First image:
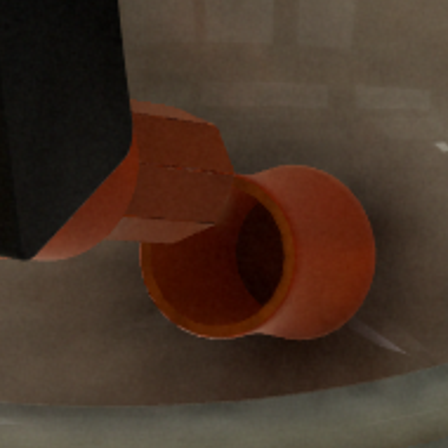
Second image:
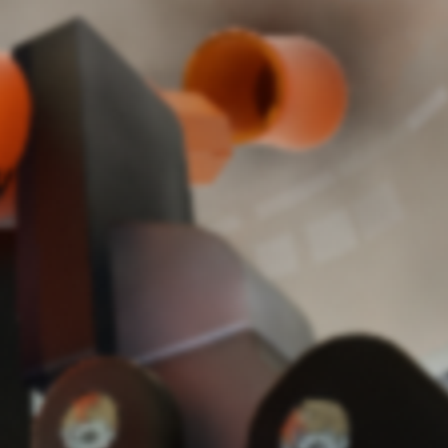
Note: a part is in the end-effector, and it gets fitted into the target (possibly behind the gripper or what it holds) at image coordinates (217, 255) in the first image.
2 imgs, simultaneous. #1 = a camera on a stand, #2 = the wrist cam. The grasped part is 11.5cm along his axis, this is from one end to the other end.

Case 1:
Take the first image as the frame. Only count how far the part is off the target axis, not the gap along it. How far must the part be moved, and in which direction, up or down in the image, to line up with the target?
8.2 mm down
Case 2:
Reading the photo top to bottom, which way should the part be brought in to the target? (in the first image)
Toward the bottom
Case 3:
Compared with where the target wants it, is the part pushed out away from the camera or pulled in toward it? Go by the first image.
Pulled in
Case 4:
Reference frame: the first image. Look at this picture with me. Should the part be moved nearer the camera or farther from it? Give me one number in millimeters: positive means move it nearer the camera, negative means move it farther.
-2.5 mm
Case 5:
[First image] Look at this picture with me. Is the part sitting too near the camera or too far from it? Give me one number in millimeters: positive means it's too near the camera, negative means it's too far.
+2.5 mm
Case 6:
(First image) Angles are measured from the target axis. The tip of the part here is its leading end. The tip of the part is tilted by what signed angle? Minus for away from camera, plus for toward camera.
+4°
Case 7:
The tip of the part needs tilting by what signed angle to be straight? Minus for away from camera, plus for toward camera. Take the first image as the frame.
-4°
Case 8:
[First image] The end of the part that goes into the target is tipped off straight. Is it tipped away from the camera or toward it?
toward
